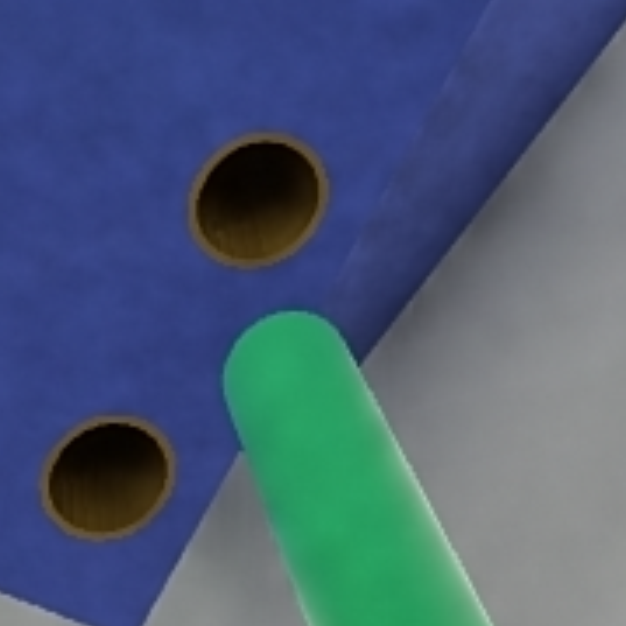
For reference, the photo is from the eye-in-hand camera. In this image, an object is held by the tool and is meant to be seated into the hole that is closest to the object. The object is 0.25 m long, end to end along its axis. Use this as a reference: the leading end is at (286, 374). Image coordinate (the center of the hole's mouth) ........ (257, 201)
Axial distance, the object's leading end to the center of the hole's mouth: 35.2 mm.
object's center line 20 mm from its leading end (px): (340, 509)
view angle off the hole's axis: 24°
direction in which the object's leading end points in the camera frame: [-0.11, -0.21, 0.97]
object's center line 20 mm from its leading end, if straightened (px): (324, 543)
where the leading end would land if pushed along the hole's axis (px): (237, 159)
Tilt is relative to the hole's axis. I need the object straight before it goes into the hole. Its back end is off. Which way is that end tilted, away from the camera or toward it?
Toward the camera.
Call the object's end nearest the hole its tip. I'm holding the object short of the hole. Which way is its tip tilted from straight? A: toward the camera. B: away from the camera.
B
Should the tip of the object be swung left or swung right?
It should be swung right.
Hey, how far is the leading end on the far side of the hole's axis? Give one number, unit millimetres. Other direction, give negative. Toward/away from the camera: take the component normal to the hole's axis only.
-3.8
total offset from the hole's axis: 3.9 mm
